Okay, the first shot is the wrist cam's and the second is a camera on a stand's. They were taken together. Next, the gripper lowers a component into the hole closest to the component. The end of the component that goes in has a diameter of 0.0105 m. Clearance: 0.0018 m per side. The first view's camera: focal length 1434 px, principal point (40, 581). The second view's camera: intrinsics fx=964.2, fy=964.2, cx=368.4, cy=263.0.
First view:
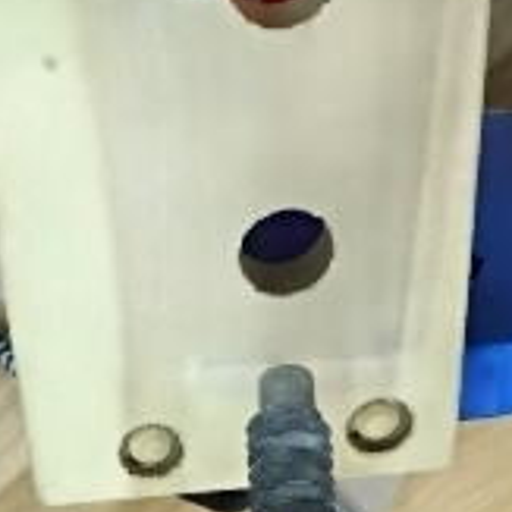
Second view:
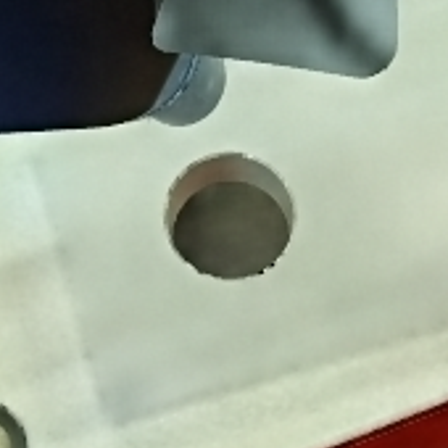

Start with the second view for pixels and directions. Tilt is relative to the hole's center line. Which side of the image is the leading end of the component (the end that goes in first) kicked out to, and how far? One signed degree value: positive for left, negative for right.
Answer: -25°

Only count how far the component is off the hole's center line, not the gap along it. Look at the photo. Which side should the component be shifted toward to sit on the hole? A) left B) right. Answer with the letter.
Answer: B

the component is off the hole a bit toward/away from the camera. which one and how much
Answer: away, 3.4 mm

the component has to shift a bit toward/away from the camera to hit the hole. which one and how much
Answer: toward, 3.4 mm
